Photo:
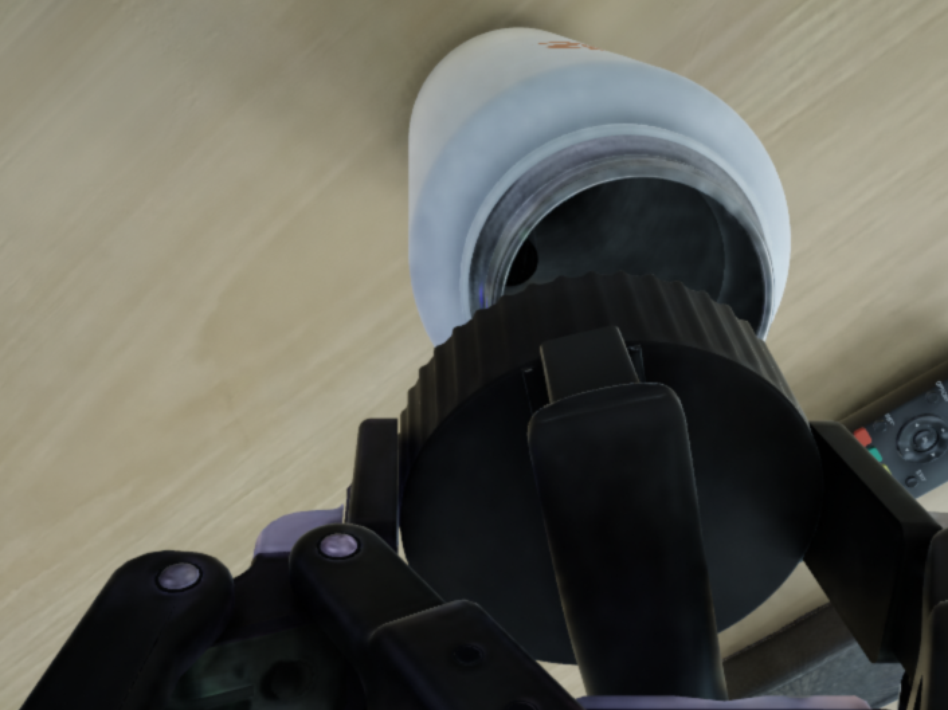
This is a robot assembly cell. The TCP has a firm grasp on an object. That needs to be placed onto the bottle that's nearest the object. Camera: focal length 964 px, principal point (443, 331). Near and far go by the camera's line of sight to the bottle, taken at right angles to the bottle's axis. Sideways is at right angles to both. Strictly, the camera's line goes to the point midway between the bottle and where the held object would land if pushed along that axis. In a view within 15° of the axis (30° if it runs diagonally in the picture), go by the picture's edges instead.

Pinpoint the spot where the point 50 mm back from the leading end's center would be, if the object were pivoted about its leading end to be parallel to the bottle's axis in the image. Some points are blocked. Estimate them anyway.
(660, 613)
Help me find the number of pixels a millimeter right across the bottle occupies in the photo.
5.0
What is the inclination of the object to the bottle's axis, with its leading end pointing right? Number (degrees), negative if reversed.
6
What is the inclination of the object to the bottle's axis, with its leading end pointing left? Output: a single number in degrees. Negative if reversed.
-6
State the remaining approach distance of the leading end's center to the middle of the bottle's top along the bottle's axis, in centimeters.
2.88 cm
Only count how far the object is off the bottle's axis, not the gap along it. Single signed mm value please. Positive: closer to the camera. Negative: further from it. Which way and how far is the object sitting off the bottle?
-6.9
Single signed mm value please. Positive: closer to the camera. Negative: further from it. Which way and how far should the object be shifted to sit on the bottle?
6.9
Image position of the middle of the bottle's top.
(633, 308)
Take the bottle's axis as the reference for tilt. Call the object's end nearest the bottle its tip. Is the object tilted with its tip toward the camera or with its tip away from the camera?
It's tilted 10° with its tip toward the camera.
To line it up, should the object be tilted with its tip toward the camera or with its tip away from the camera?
Tilt it 10° with its tip away from the camera.
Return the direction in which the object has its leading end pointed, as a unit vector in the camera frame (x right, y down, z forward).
[-0.02, -0.51, 0.86]
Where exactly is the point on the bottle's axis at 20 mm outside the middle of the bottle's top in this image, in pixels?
(658, 342)
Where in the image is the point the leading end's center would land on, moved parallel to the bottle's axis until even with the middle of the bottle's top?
(565, 379)
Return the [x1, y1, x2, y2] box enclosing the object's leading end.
[398, 270, 784, 581]
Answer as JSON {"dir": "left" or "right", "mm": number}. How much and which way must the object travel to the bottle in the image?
{"dir": "right", "mm": 19.0}
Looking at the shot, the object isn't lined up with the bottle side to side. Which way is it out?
Left
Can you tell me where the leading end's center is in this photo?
(590, 441)
